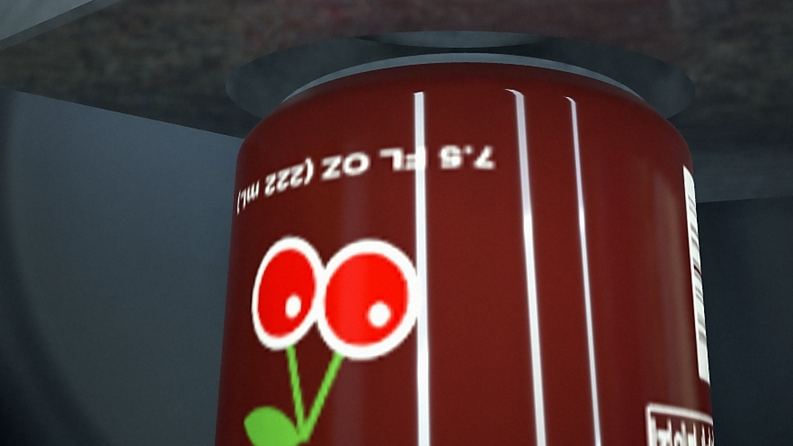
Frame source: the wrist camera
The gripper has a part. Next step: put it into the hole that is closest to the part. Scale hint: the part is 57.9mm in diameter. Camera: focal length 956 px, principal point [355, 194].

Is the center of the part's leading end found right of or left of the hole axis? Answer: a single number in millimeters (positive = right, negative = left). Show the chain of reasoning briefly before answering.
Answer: Leading end at [458, 135], hole at [454, 102]
Gap along the axis ≈ 4.4 mm
Pushed straight in, it lands at [459, 103]
Its miss has a component of 4.5 px right
Scale that way ≈ 7.53 px/mm
Offset = 4.5 / 7.53 = 0.6 mm
Answer: +0.6
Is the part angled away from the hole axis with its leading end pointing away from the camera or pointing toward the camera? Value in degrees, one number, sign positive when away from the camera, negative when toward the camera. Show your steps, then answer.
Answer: If it were straight, the part would be seen about 78° from end-on
It's seen about 68° from end-on
Its back end leans 78 - 68 = 10° toward the camera, so its leading end points away from the camera
Answer: +10
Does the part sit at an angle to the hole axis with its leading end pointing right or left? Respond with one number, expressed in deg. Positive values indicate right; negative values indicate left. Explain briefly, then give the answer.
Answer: Leading end at [458, 135]
30 mm back along its center line: [458, 362]
If it were straight, that would be at [453, 364]
The difference has a component of 4.2 px right
At about 7.99 px/mm, that's 4.2 / 7.99 = 0.5 mm
Its back end leans asin(0.5 / 30) = 1° that way, so its leading end points left
Answer: -1
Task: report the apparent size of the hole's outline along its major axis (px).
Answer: 467
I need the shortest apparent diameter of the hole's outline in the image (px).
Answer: 116
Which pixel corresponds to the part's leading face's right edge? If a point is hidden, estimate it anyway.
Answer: [657, 135]
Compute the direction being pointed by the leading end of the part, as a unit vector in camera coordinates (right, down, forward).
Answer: [0.03, -0.95, 0.31]
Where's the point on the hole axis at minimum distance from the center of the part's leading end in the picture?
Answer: [453, 134]
